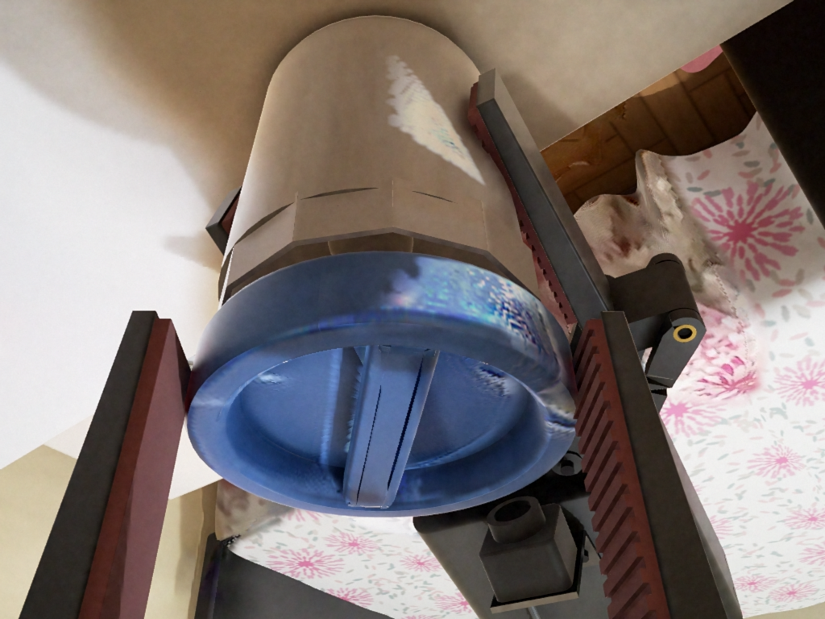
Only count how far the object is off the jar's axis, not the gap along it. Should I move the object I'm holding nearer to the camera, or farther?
I should move it nearer.
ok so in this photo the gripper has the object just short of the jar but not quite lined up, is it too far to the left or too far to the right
too far to the right
